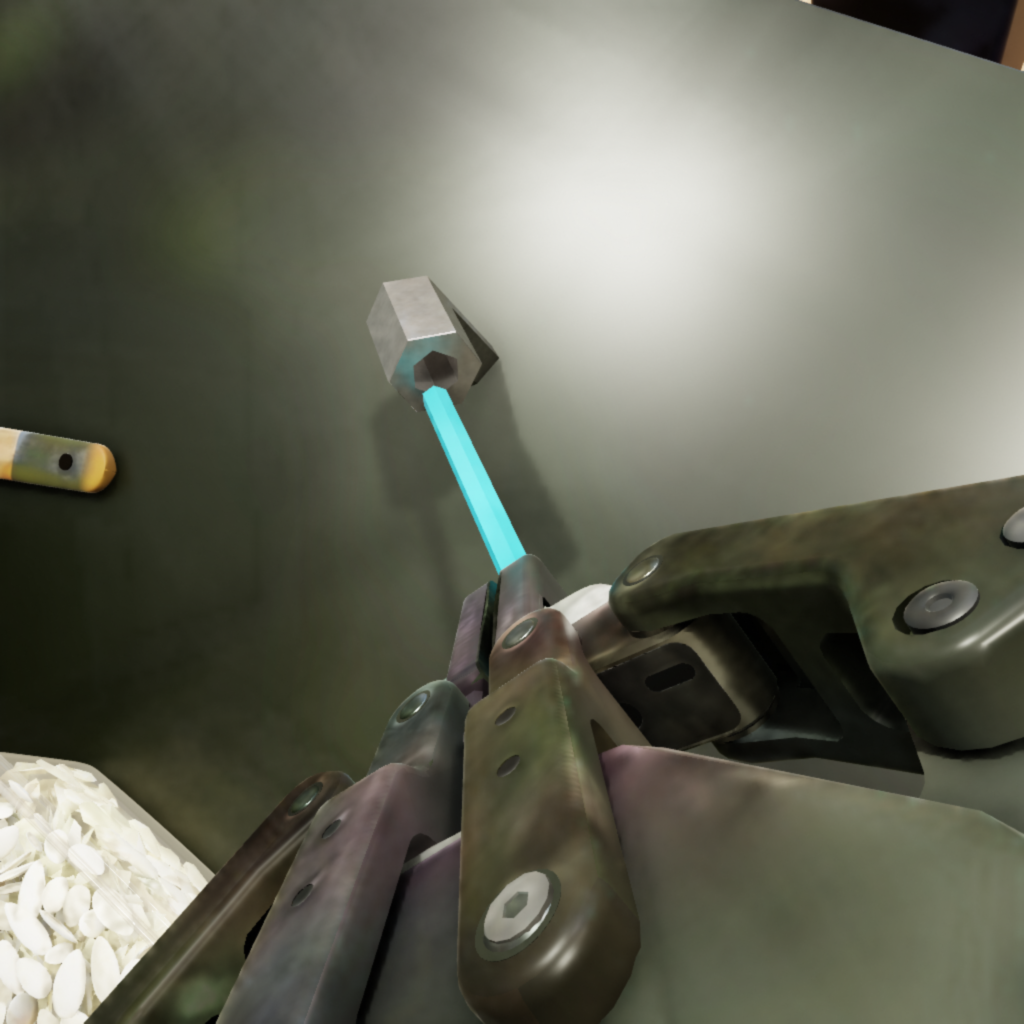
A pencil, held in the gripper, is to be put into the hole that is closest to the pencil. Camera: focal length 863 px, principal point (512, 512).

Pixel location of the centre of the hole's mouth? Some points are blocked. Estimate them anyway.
(436, 373)
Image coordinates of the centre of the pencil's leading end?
(435, 397)
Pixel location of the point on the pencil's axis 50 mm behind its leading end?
(483, 511)
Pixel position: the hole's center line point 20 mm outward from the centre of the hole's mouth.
(454, 413)
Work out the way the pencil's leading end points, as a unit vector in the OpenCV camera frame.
[-0.28, -0.61, 0.74]
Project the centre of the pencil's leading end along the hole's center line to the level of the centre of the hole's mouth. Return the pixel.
(432, 390)
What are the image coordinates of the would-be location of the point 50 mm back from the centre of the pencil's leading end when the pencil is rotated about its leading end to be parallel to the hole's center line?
(485, 513)
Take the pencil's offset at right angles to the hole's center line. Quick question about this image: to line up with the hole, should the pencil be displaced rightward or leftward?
It should be displaced rightward.
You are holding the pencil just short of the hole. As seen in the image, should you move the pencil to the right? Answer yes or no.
Yes
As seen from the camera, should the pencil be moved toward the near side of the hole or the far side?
near
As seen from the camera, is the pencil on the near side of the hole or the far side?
far
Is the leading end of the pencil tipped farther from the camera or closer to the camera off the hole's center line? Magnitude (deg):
Farther, 1°
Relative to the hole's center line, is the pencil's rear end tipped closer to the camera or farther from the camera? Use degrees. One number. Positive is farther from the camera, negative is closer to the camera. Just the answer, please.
-1
